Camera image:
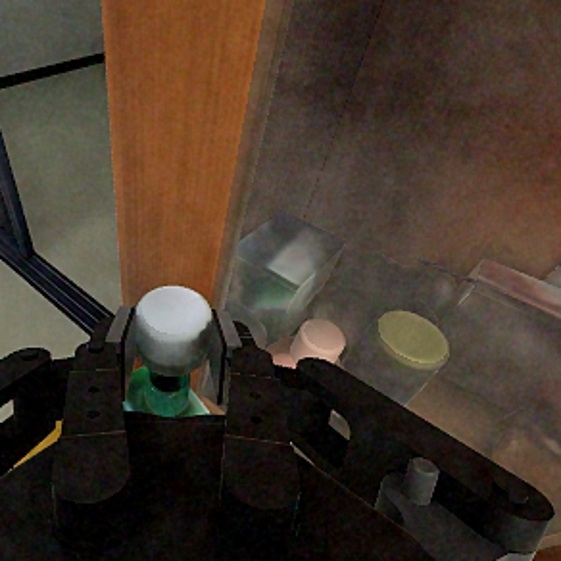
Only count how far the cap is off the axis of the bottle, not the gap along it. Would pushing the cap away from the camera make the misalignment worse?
No

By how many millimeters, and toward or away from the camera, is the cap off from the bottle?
2.3 mm toward the camera.
